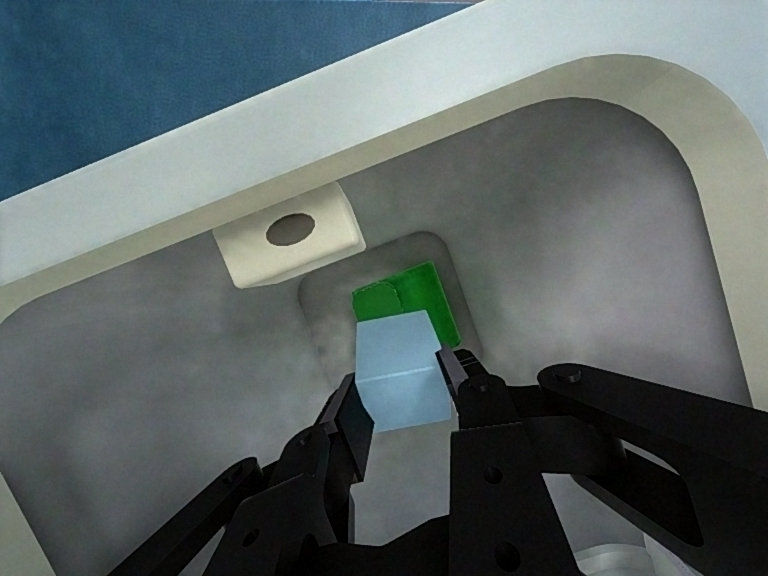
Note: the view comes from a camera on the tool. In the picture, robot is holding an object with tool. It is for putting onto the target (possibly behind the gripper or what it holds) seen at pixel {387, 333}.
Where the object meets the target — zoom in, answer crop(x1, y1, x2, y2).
crop(310, 250, 520, 460)
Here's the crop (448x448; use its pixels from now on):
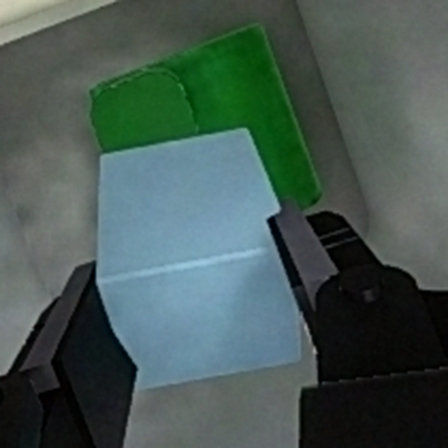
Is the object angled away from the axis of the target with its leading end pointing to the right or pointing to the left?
left
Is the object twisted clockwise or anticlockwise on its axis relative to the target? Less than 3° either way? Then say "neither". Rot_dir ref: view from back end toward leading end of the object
clockwise
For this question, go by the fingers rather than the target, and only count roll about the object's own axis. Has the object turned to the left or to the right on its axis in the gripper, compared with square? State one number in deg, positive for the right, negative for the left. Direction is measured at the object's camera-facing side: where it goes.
+11
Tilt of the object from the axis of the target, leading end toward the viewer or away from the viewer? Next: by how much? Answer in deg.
toward, 25°
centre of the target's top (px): x=164, y=177
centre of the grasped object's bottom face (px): x=183, y=194
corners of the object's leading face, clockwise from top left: x=99, y=153, x=247, y=125, x=257, y=230, x=128, y=254
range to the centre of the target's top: 15.0 cm
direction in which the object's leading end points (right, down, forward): [-0.08, -0.49, 0.87]
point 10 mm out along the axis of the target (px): x=164, y=188
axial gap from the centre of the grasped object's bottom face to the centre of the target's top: 17 mm
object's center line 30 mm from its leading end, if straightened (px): x=189, y=241
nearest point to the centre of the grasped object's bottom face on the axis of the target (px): x=165, y=196
